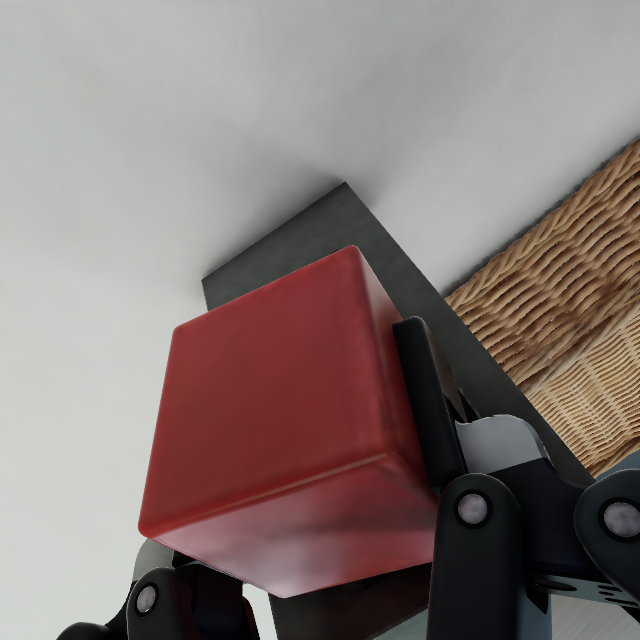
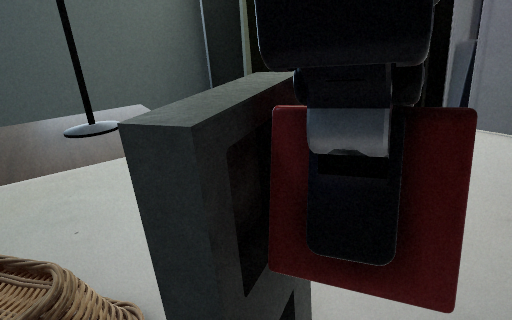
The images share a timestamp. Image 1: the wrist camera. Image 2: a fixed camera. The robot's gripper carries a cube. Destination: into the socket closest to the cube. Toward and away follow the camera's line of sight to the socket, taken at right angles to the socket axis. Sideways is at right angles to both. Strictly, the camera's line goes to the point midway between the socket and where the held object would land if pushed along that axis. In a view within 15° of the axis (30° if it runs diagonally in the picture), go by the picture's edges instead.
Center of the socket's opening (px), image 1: [394, 458]
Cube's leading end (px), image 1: [362, 473]
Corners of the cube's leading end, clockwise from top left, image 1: [278, 421], [432, 364], [485, 550], [281, 601]
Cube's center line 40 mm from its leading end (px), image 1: [280, 395]
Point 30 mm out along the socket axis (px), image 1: [344, 404]
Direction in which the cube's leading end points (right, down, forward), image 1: [0.47, 0.59, 0.65]
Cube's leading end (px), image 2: [295, 177]
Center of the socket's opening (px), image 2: [269, 192]
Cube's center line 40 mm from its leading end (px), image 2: [419, 190]
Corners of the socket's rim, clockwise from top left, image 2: [225, 149], [289, 104], [295, 217], [244, 300]
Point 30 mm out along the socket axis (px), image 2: [358, 204]
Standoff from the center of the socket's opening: 6.8 mm
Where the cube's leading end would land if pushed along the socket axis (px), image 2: [277, 175]
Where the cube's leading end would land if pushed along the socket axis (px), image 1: [373, 483]

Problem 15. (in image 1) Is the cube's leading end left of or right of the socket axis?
Left

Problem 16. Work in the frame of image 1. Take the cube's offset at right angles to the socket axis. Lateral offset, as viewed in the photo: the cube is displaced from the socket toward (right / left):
Left

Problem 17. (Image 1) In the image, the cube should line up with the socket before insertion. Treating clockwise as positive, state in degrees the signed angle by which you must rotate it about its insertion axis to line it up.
-15°

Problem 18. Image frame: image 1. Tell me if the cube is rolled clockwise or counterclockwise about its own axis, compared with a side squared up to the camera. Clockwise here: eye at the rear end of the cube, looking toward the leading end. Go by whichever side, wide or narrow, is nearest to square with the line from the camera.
Clockwise
